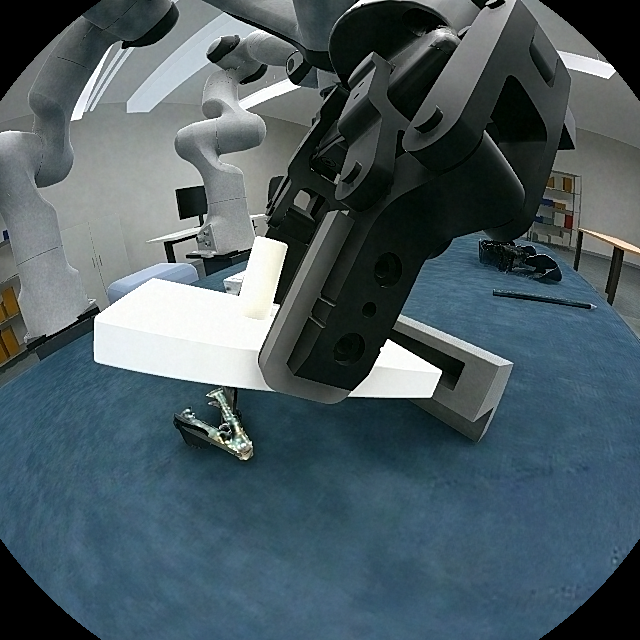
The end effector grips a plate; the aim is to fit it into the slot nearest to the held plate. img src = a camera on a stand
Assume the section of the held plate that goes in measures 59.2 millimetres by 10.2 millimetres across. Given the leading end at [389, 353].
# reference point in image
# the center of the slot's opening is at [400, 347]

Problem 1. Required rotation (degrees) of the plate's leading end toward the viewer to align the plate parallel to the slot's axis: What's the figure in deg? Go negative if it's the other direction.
-14
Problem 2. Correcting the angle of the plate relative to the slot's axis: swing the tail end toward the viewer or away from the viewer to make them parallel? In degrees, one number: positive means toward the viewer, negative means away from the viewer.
14
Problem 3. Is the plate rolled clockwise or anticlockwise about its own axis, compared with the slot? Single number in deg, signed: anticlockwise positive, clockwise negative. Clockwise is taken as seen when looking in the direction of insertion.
0
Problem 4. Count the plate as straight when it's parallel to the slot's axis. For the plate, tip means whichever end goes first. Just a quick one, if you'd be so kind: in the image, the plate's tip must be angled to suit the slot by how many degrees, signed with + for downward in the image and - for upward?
-5°
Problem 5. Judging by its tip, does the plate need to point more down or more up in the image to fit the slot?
up
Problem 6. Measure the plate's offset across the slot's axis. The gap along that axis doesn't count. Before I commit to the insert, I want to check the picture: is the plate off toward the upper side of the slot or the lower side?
It's off toward the lower side in the picture.
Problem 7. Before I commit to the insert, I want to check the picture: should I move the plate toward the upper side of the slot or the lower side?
Move it toward the upper side in the picture.
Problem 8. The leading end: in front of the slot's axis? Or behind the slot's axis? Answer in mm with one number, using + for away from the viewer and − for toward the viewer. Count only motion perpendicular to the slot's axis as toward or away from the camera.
1
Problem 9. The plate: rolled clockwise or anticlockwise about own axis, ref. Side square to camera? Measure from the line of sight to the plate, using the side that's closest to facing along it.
Clockwise
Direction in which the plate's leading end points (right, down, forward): [0.89, 0.18, 0.43]
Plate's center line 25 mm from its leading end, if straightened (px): [348, 351]
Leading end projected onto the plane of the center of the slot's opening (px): [399, 353]
